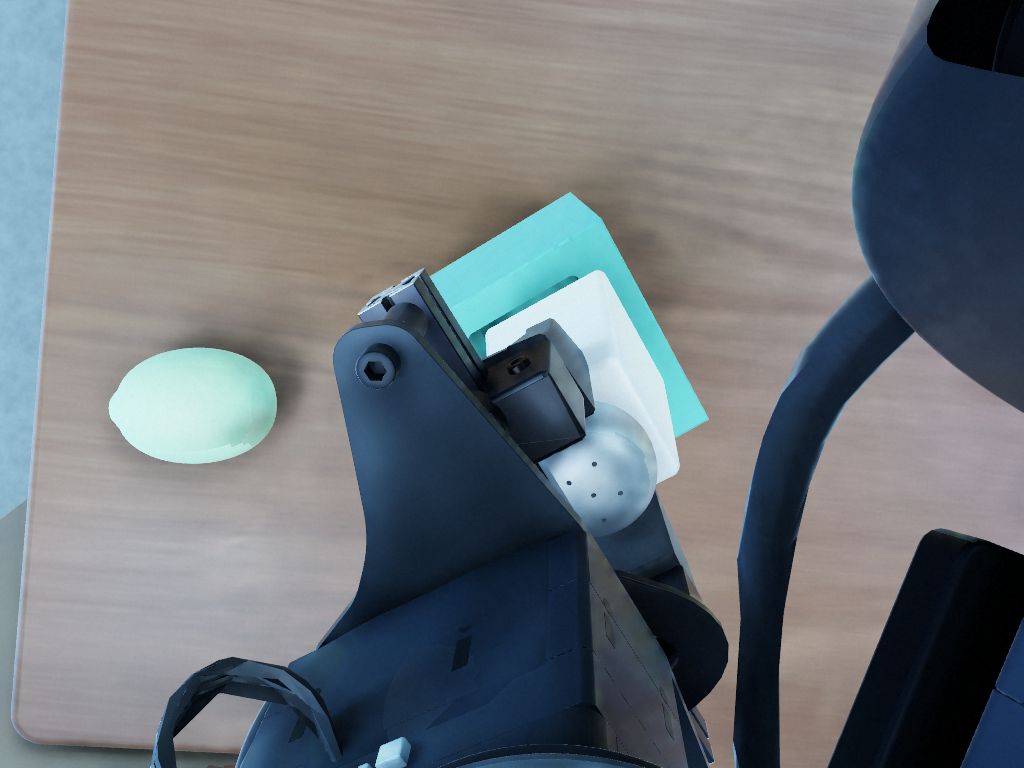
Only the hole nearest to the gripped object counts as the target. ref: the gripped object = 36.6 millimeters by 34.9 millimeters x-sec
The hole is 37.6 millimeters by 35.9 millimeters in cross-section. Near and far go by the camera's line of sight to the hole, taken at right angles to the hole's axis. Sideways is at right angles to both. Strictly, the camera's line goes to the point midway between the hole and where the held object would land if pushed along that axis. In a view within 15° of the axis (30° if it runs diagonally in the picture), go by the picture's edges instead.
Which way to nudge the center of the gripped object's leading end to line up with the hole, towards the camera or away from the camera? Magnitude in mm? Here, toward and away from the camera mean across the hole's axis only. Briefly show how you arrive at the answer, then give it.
Leading end at (574, 357), hole at (552, 359)
Gap along the axis ≈ 17.8 mm
Pushed straight in, it lands at (565, 337)
Its miss has a component of 14.7 px towards the camera
Scale that way ≈ 3.3 px/mm
Offset = 14.7 / 3.3 = 4.5 mm
Answer: 4.5 mm away

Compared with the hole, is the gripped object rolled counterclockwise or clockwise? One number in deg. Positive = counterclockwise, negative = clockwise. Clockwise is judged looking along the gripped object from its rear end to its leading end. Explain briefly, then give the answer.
Across its leading end, its midline runs from (517, 387) to (634, 326)
Matched to the hole, that would run from (517, 388) to (634, 326)
So it's rolled about 0°
Answer: 0

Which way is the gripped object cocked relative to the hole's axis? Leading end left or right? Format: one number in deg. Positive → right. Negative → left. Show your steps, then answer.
Leading end at (574, 357)
50 mm back along its center line: (585, 438)
If it were straight, that would be at (611, 435)
The difference has a component of 25.6 px left
At about 4.9 px/mm, that's 25.6 / 4.9 = 5.2 mm
Its rear end leans asin(5.2 / 50) = 6° that way, so its leading end points right
Answer: 6
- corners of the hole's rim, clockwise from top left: (464, 337), (575, 272), (636, 380), (530, 440)
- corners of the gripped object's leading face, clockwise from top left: (482, 331), (601, 265), (665, 383), (551, 441)
